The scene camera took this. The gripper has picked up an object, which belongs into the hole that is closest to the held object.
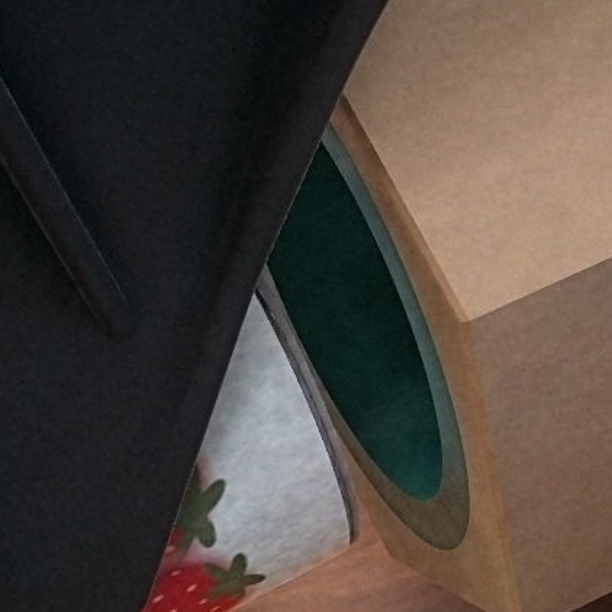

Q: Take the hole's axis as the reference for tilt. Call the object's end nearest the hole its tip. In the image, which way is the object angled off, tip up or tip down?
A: Tip up
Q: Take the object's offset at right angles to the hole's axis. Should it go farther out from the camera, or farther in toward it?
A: Farther in toward the camera, 1.0 mm.
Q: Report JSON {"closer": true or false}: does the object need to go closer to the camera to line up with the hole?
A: {"closer": true}
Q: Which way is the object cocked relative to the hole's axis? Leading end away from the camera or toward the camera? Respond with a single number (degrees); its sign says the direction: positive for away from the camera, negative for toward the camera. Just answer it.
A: -2
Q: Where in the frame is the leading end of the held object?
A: (259, 347)
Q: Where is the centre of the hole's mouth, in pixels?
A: (330, 285)
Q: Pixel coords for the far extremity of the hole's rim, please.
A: (284, 306)
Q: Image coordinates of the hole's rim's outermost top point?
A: (234, 68)
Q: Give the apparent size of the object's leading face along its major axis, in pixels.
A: 436
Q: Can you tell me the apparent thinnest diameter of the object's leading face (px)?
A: 68
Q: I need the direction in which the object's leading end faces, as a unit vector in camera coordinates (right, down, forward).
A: [0.87, -0.43, 0.23]
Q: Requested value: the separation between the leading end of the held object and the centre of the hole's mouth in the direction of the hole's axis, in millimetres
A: 9.2
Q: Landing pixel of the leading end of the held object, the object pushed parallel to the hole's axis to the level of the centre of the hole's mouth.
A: (339, 311)
